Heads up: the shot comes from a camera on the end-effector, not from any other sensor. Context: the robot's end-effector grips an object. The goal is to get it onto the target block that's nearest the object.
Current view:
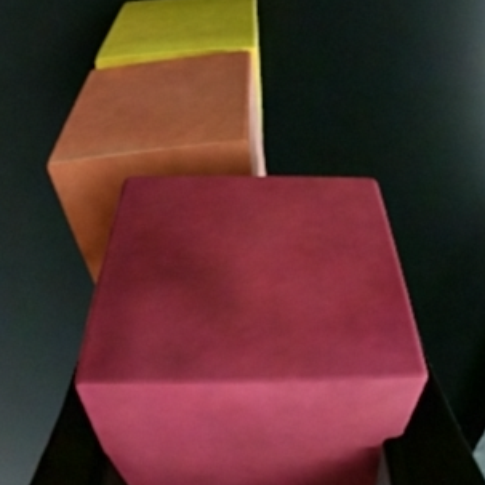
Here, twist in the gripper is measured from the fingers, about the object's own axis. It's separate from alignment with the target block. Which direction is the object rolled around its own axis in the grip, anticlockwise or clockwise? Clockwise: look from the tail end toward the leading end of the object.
Clockwise

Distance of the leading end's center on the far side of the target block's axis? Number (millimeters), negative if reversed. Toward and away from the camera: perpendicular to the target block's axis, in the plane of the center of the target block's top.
-5.5

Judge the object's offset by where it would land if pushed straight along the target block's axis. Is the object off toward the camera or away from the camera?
toward the camera

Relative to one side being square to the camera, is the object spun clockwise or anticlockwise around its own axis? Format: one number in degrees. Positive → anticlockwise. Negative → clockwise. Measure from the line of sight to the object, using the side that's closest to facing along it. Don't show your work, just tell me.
0

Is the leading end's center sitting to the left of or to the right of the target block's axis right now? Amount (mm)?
Right, 14.7 mm

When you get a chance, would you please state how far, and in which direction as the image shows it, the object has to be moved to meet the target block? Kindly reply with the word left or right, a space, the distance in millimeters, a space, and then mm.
left 14.7 mm

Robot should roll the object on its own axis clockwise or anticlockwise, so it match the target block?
anticlockwise

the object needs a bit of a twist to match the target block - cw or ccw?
ccw

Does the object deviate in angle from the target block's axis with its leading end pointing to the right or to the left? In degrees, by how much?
0°
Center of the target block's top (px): [164, 232]
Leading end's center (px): [249, 260]
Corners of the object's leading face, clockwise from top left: [122, 173], [377, 175], [347, 327], [150, 326]
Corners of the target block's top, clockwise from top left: [42, 164], [250, 139], [270, 289], [101, 303]
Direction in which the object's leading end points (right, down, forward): [-0.05, -0.72, 0.69]
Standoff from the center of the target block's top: 11.1 mm
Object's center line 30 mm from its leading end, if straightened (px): [251, 426]
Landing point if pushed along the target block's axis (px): [248, 214]
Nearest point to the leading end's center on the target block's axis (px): [157, 277]
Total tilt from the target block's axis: 1°
